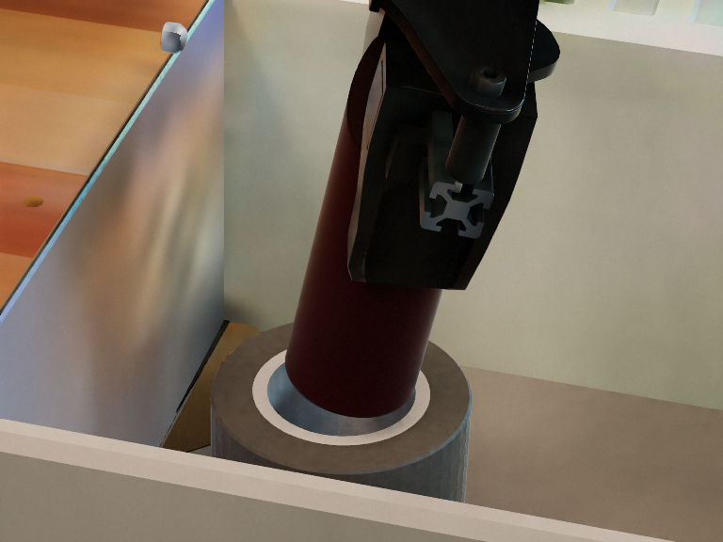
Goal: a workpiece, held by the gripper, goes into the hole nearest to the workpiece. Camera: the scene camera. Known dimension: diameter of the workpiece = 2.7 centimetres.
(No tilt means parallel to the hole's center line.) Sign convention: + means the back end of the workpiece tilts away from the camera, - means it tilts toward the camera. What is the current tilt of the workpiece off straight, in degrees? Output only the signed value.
-4.8

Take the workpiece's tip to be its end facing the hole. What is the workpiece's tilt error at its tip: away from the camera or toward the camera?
The tip is off by 4.8° away from the camera.

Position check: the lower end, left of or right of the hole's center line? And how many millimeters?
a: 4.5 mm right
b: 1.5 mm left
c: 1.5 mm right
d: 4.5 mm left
c

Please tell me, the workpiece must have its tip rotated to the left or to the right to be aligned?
To the right.

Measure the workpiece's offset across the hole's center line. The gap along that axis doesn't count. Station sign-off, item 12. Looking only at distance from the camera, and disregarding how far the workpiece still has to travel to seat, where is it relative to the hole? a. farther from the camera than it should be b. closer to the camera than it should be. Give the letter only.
b
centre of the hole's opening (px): (341, 390)
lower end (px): (349, 373)
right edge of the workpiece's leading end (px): (414, 384)
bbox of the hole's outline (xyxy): [267, 347, 415, 436]
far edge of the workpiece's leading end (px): (351, 331)
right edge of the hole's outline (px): (415, 393)
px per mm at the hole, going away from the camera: 2.9
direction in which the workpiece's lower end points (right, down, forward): [-0.20, 0.76, 0.61]
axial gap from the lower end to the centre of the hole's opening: 6.9 mm
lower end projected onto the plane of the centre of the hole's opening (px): (348, 401)
